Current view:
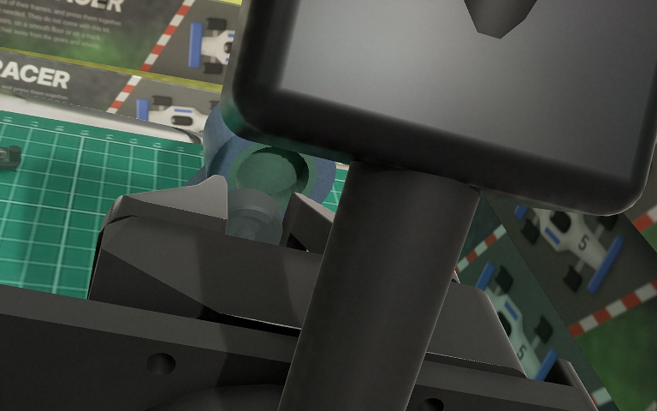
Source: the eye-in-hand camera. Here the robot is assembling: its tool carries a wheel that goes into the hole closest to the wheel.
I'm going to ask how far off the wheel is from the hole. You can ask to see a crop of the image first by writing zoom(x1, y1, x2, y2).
zoom(160, 60, 400, 300)
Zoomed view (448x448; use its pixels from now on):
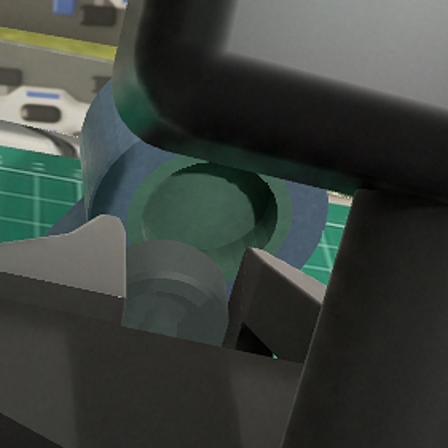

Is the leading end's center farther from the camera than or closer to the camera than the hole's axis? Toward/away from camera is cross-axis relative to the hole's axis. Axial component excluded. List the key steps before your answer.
Leading end at (160, 294), hole at (210, 219)
Gap along the axis ≈ 21.1 mm
Pushed straight in, it lands at (148, 218)
Its miss has a component of 13.1 px closer to the camera
Scale that way ≈ 4.72 px/mm
Offset = 13.1 / 4.72 = 2.8 mm
=> closer

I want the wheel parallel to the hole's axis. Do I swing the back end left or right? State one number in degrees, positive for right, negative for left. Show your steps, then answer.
Leading end at (160, 294)
10 mm back along its center line: (160, 329)
If it were straight, that would be at (167, 335)
The difference has a component of 6.1 px left
At about 6.58 px/mm, that's 6.1 / 6.58 = 0.9 mm
Its back end leans asin(0.9 / 10) = 5° that way, so its leading end points right
=> 5

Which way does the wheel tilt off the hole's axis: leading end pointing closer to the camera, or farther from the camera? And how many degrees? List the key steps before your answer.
Leading end at (160, 294)
10 mm back along its center line: (160, 329)
If it were straight, that would be at (167, 335)
The difference has a component of 6.7 px closer to the camera
At about 4.99 px/mm, that's 6.7 / 4.99 = 1.3 mm
Its back end leans asin(1.3 / 10) = 7° that way, so its leading end points farther from the camera
=> 7° farther
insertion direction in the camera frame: [-0.19, -0.61, 0.77]
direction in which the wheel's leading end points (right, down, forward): [-0.09, -0.51, 0.85]
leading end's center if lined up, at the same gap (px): (227, 295)
